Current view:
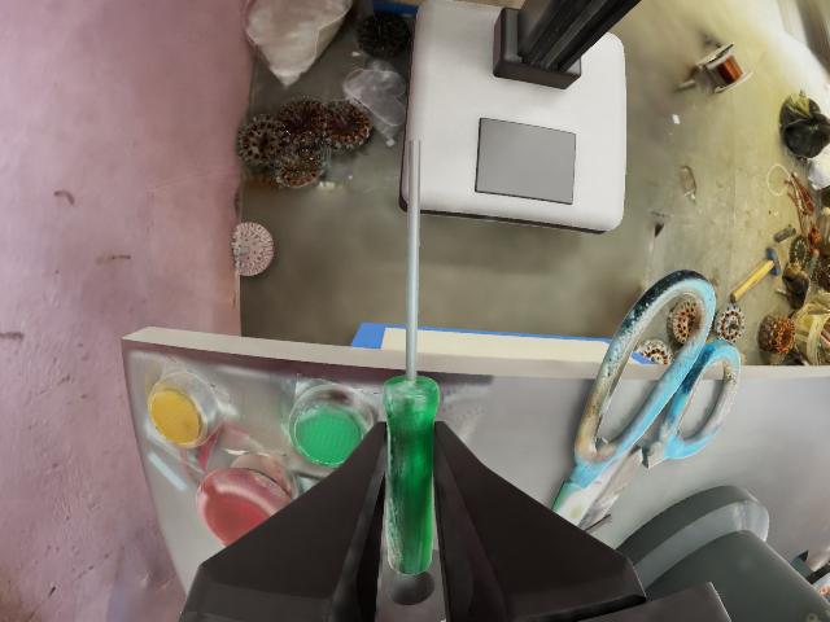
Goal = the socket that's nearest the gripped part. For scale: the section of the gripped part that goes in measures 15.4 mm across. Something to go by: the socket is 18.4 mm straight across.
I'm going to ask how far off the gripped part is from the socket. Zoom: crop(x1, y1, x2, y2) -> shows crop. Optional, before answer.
crop(320, 402, 540, 622)
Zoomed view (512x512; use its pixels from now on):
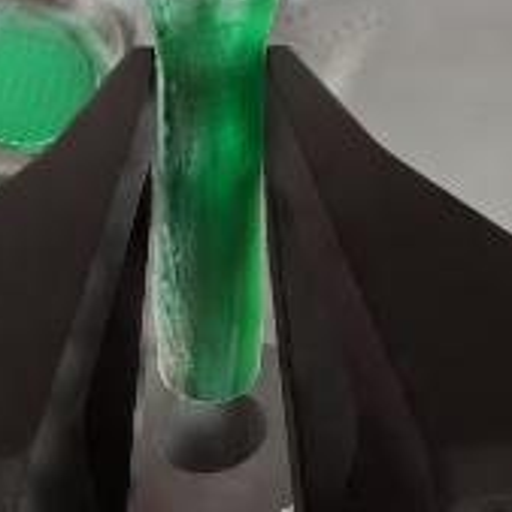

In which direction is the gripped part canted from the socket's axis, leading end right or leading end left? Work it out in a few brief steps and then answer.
Leading end at [209, 383]
50 mm back along its center line: [211, 123]
If it were straight, that would be at [122, 130]
The difference has a component of 85.8 px right
At about 7.88 px/mm, that's 85.8 / 7.88 = 10.9 mm
Its rear end leans asin(10.9 / 50) = 13° that way, so its leading end points left
Final answer: Left

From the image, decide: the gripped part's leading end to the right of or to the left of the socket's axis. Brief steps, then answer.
Leading end at [209, 383], socket at [211, 430]
Gap along the axis ≈ 12.1 mm
Pushed straight in, it lands at [226, 428]
Its miss has a component of 14.5 px right
Scale that way ≈ 6.19 px/mm
Offset = 14.5 / 6.19 = 2.3 mm
Final answer: Right
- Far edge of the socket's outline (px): [197, 393]
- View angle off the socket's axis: 40°
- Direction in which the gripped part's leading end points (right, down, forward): [-0.01, 0.98, 0.19]
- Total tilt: 13°
